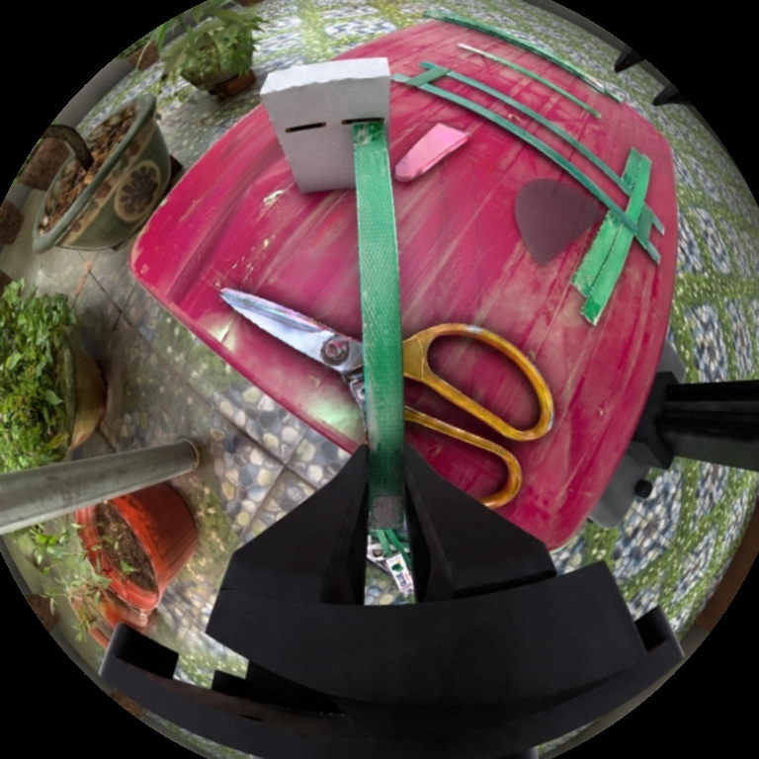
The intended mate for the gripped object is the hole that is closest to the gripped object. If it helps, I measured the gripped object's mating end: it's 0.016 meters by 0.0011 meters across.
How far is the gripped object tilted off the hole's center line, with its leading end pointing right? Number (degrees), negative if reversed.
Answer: -0.3

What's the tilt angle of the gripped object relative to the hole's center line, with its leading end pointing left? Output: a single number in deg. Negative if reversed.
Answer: +0.3

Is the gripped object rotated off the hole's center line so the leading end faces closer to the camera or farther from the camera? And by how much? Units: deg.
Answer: Closer, 7.1°

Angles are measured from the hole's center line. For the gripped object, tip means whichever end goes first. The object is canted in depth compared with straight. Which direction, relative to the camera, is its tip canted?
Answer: Toward the camera
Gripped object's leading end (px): (368, 122)
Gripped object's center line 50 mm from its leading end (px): (371, 197)
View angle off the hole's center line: 35.7°
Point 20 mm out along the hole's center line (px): (363, 143)
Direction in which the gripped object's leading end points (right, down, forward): [-0.05, -1.00, -0.08]
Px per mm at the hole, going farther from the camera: 1.4
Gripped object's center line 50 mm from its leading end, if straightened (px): (370, 189)
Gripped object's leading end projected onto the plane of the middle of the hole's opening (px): (367, 121)
